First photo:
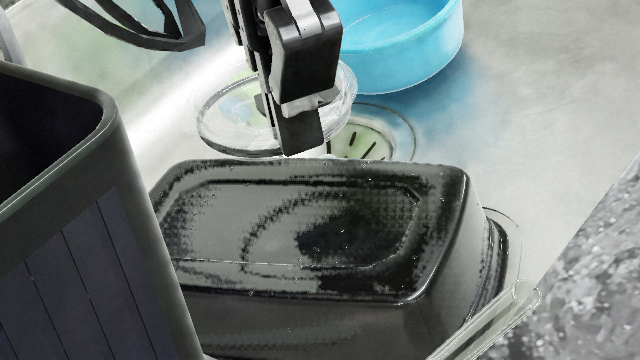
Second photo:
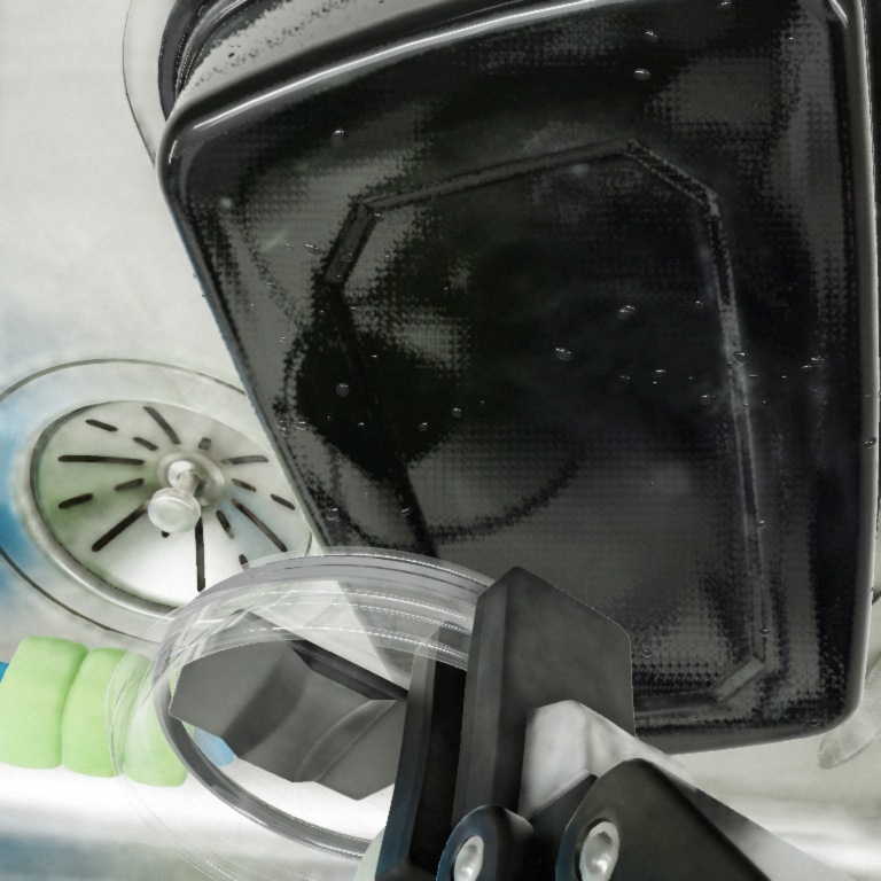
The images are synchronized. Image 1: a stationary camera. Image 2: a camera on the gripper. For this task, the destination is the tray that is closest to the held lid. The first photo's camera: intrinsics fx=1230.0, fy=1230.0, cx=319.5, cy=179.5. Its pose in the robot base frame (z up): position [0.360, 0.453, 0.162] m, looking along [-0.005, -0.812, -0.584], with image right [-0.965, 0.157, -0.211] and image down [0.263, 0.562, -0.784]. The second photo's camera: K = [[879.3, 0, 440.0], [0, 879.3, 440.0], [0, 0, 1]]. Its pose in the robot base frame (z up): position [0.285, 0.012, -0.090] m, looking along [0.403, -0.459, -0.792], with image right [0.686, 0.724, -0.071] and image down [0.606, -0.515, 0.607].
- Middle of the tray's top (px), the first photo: [282, 220]
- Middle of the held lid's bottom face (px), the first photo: [275, 118]
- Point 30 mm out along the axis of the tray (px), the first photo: [269, 175]
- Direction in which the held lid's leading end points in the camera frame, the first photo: [0.15, 0.82, 0.56]
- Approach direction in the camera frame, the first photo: [0.21, 0.78, 0.58]
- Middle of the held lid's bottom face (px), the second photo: [386, 711]
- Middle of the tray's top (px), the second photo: [578, 502]
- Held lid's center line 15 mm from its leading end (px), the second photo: [369, 787]
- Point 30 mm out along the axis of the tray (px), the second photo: [588, 619]
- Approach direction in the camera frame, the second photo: [0.07, -0.61, 0.79]
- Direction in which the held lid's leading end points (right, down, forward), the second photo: [0.14, -0.58, 0.80]
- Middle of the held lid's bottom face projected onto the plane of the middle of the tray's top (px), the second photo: [407, 561]
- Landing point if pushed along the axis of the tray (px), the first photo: [291, 174]
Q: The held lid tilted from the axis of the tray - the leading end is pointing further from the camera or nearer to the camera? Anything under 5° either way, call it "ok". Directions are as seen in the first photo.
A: ok
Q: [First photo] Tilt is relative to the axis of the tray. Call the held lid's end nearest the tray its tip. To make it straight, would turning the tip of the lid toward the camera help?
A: No
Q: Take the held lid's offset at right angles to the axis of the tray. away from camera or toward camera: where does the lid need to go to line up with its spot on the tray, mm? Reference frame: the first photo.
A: toward camera, 38 mm
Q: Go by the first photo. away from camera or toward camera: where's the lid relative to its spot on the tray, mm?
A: away from camera, 38 mm
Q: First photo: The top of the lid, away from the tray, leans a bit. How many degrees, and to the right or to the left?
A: 4° to the right
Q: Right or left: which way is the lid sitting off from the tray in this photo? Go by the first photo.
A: right
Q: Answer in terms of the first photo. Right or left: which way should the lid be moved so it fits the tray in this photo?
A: left
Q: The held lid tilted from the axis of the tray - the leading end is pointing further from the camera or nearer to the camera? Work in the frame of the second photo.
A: Further
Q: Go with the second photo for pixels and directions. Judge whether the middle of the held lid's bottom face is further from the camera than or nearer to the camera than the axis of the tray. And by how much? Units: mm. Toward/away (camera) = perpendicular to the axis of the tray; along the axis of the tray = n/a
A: Further, 19 mm
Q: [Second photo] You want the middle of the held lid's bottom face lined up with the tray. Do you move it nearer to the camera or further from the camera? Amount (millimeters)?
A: Nearer, 19 mm
